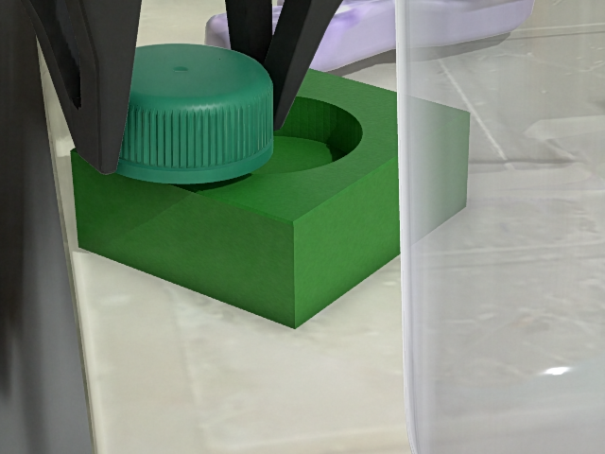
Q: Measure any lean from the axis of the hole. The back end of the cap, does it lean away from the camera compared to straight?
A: Yes

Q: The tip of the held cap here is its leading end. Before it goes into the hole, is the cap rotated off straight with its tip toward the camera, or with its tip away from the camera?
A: It's rotated with its tip toward the camera.

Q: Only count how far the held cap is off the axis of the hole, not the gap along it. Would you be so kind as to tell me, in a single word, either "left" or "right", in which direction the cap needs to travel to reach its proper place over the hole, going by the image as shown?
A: right

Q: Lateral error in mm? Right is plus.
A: -21 mm

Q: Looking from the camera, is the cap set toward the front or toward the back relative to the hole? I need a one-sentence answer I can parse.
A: It is set toward the front.

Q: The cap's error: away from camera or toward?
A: Toward the camera.

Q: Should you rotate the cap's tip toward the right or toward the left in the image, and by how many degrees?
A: Toward the right, 3°
